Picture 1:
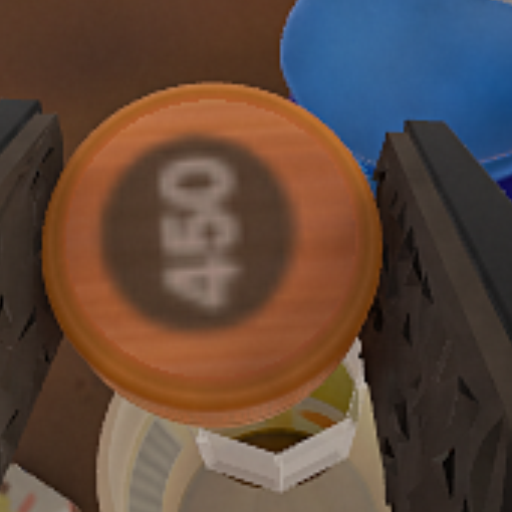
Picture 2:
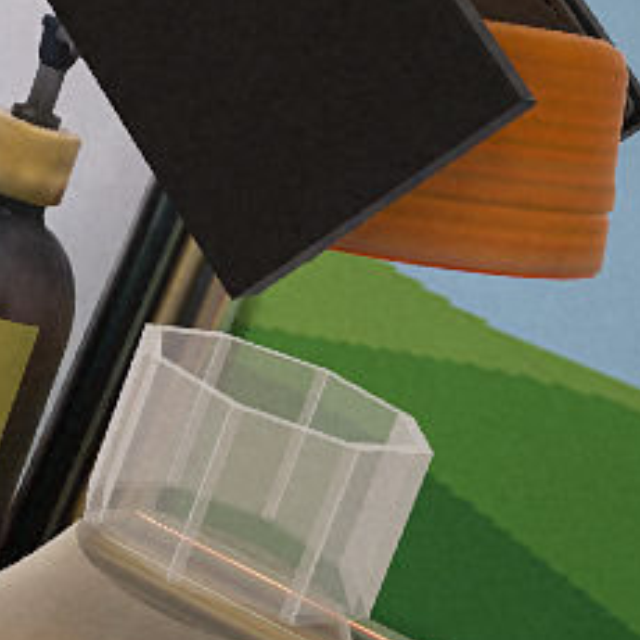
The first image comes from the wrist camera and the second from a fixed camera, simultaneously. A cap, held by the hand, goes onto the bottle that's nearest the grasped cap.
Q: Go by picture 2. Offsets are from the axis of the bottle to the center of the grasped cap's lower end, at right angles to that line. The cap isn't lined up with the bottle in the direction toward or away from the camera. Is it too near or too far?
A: Too far
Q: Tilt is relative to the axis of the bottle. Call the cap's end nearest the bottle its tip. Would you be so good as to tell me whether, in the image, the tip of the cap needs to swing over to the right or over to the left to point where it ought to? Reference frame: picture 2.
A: It needs to swing 12° over to the left.
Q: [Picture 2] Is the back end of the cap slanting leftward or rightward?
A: It slants leftward.
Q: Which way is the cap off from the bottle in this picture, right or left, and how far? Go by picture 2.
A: Right, 5.3 mm
